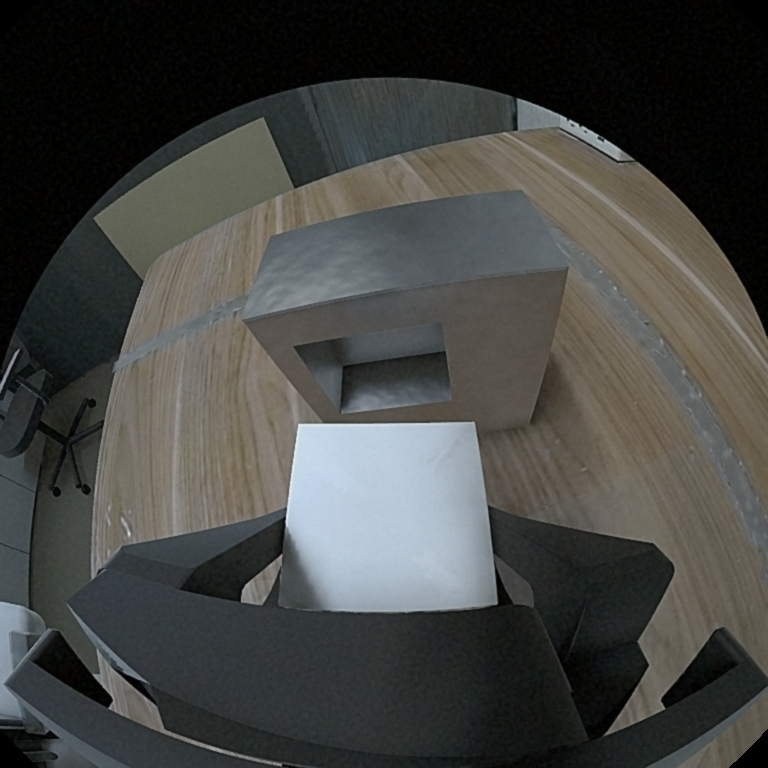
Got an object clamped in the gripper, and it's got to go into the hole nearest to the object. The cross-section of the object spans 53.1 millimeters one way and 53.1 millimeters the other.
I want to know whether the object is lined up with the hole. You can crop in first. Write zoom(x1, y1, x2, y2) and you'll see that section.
zoom(200, 170, 640, 610)
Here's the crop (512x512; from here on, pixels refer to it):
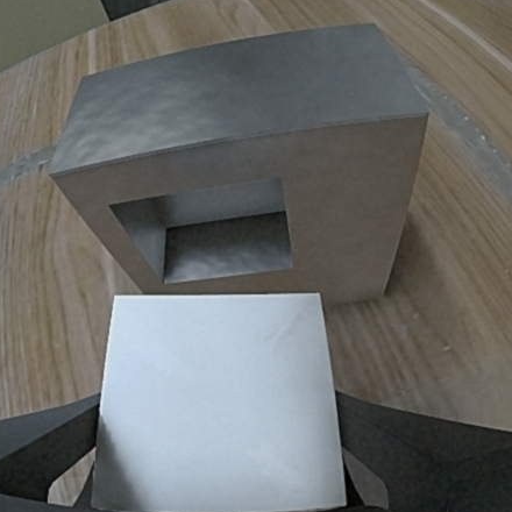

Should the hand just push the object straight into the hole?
No. Swing the object's rear end 5.8 degrees away from the viewer, pivoting on its leading end. Roll it 12.0 degrees anticlockwise, as seen from its rear end. Shift the object 1 mm to the left and 1 mm away from the viewer. Then slide it straight in.
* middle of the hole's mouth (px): (211, 239)
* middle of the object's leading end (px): (217, 339)
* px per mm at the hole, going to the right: 2.8
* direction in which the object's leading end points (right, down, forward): [0.00, -0.79, 0.62]

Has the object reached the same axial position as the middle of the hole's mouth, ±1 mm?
no
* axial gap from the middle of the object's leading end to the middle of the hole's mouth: 38 mm
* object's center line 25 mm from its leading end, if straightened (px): (219, 420)
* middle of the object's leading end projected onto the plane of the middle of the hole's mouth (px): (215, 237)
